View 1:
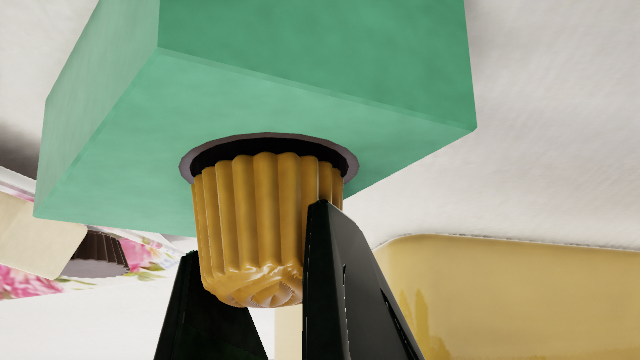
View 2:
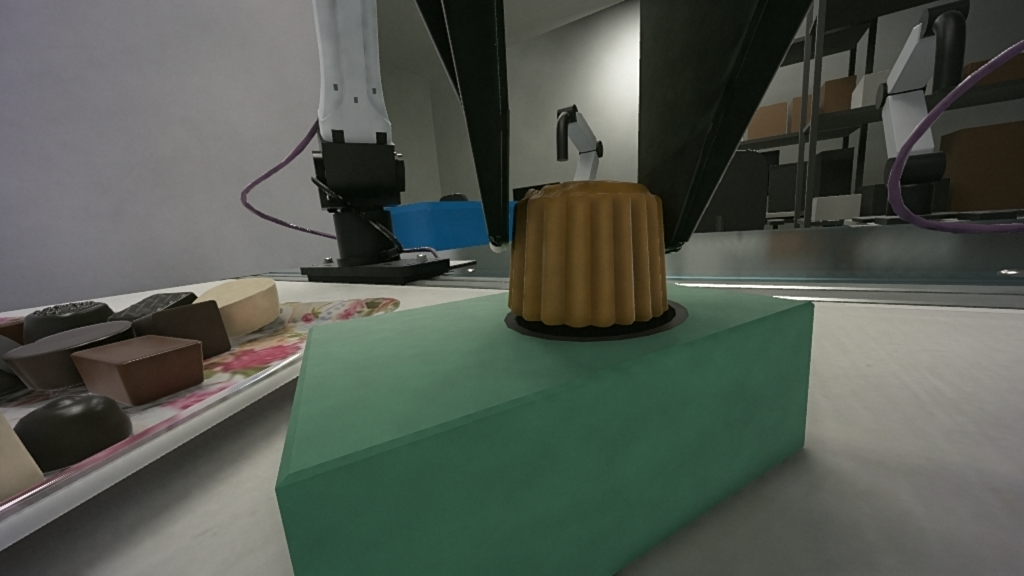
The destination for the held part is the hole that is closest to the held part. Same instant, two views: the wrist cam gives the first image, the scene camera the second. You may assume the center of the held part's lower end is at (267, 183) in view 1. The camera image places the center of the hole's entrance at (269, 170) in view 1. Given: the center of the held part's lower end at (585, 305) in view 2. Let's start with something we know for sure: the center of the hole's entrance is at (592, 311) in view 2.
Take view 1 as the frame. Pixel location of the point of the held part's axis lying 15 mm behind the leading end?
(271, 261)
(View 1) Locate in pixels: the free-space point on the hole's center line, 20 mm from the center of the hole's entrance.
(269, 277)
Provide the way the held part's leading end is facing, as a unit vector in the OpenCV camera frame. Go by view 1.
[-0.07, -0.93, 0.37]
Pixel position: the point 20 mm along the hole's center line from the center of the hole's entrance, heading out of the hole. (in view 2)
(588, 205)
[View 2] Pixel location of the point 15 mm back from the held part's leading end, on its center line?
(586, 224)
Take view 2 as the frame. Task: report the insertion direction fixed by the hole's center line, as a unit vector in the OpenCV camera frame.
[0.08, 0.98, 0.18]
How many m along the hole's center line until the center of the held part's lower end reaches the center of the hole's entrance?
0.0017 m
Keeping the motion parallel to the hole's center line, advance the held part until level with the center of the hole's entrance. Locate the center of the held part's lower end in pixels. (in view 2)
(586, 314)
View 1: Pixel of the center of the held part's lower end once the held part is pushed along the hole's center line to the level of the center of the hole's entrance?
(267, 174)
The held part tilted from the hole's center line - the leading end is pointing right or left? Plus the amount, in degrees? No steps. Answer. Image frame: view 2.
3 degrees left
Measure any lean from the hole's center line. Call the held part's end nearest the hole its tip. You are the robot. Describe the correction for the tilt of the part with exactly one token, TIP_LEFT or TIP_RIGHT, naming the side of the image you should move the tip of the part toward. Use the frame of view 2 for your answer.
TIP_RIGHT
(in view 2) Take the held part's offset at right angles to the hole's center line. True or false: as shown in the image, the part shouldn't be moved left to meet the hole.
True
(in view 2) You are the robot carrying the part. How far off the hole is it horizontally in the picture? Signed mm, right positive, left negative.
-1.2 mm
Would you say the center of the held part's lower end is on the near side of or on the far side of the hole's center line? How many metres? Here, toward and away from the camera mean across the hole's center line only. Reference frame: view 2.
0.0018 m to the near side
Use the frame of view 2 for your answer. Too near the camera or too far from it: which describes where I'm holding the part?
Too near the camera.
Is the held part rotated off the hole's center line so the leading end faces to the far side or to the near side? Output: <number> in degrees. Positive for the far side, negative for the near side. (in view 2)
-1
